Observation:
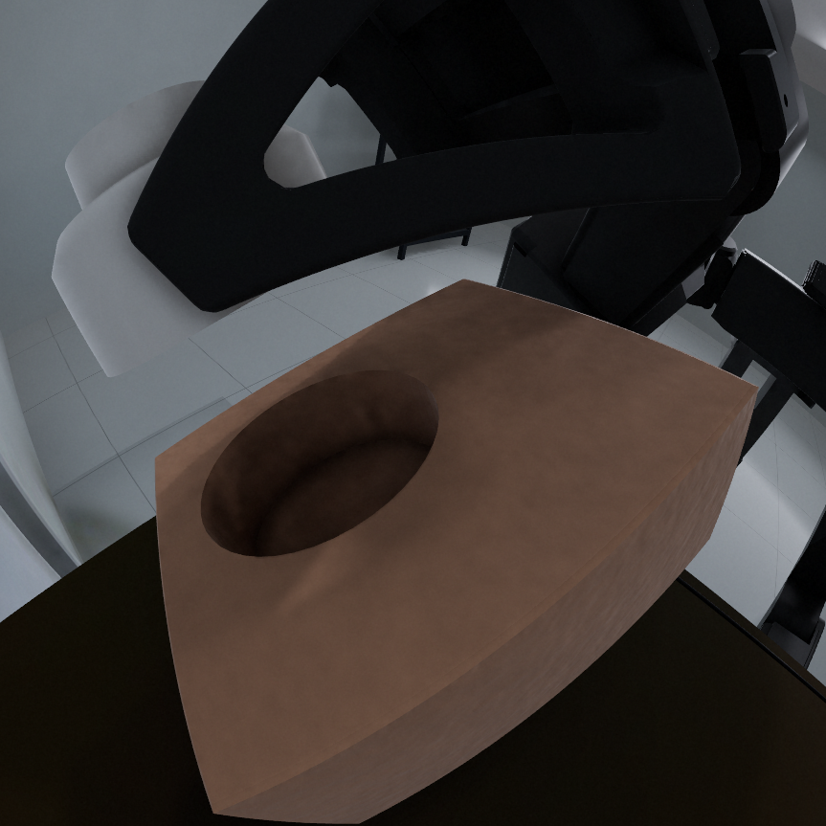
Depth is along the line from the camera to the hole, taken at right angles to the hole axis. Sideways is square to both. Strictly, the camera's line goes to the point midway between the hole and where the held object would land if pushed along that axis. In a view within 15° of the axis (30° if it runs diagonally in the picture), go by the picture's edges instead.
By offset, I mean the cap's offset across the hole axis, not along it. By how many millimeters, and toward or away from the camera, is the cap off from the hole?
8.1 mm away from the camera.

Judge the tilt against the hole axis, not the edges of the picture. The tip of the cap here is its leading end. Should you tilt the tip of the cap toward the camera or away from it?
away

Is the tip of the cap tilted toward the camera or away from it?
toward

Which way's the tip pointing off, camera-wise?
Toward the camera.
